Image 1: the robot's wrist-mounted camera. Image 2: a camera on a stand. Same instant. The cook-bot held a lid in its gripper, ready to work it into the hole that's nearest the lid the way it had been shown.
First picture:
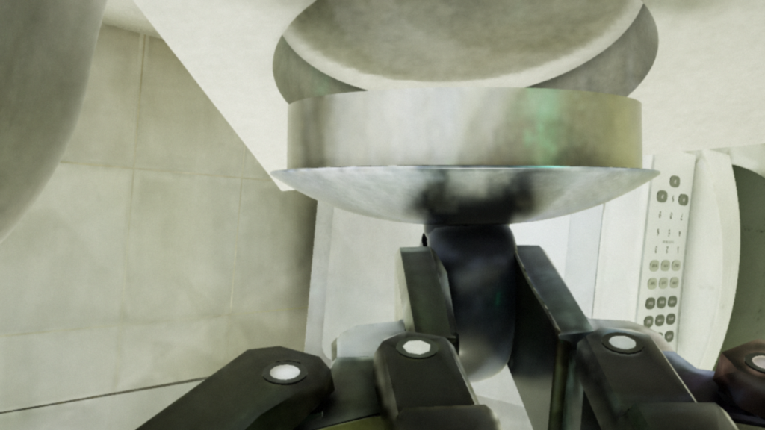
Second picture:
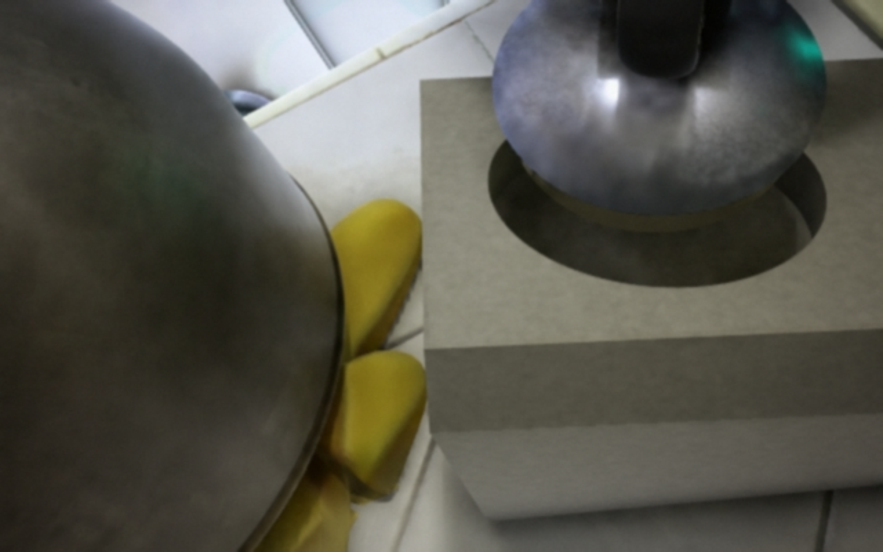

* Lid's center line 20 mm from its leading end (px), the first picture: [461, 211]
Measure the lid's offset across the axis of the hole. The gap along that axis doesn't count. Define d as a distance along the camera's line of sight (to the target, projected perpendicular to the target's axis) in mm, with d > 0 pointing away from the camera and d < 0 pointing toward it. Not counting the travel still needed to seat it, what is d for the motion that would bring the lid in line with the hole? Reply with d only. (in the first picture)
9
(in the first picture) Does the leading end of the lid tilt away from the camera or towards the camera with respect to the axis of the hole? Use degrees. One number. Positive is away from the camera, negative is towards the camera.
-21.5
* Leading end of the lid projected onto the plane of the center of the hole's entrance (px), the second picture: [645, 157]
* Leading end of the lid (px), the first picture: [461, 108]
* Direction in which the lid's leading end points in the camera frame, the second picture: [0.12, 0.47, 0.87]
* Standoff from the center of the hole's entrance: 13 mm
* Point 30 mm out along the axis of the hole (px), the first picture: [471, 205]
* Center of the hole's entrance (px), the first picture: [462, 72]
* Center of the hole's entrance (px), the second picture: [653, 179]
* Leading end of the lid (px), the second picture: [651, 110]
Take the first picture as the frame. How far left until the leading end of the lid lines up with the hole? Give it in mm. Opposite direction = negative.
-1
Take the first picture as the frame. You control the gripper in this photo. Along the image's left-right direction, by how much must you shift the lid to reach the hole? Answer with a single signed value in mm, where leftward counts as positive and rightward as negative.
-1 mm
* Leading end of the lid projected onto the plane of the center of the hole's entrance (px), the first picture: [457, 49]
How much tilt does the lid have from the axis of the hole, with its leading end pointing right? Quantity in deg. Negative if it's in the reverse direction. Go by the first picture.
3.9
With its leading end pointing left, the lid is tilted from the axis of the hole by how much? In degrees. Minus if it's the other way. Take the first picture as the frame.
-3.9
